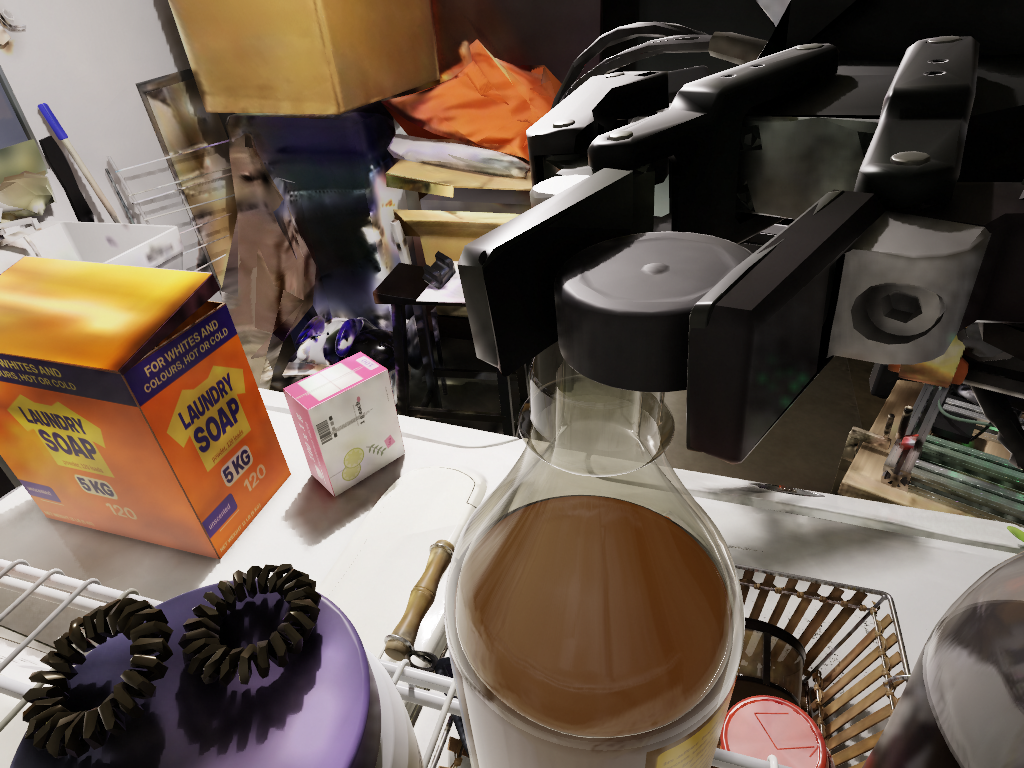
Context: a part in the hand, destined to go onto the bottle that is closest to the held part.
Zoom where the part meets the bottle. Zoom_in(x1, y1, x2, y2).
zoom_in(380, 60, 900, 580)
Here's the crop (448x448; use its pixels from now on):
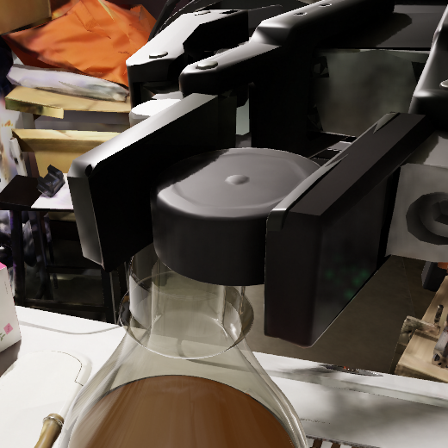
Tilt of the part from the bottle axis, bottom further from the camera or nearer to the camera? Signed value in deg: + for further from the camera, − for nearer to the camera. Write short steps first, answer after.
Bottom at (237, 238)
10 mm back along its center line: (237, 187)
If it were straight, that would be at (241, 186)
The difference has a component of 0.5 px nearer to the camera
At about 2.46 px/mm, that's 0.5 / 2.46 = 0.2 mm
Its tail end leans asin(0.2 / 10) = 1° that way, so its bottom points further from the camera
Final answer: 1
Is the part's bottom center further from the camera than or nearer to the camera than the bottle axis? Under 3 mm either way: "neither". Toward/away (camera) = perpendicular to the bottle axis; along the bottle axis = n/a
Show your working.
Bottom at (237, 238), bottle at (186, 262)
Gap along the axis ≈ 10.4 mm
Pushed straight on, it lands at (233, 285)
Its miss has a component of 19.9 px nearer to the camera
Scale that way ≈ 2.78 px/mm
Offset = 19.9 / 2.78 = 7.2 mm
Final answer: Nearer
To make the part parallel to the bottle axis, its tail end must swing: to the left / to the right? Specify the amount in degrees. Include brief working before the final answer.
Bottom at (237, 238)
10 mm back along its center line: (237, 187)
If it were straight, that would be at (241, 186)
The difference has a component of 4.5 px to the left
At about 6.04 px/mm, that's 4.5 / 6.04 = 0.7 mm
Its tail end leans asin(0.7 / 10) = 4° that way, so its bottom points to the right
Final answer: Right, 4°
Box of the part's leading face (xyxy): [154, 200, 327, 287]
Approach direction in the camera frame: [0.06, 0.83, 0.56]
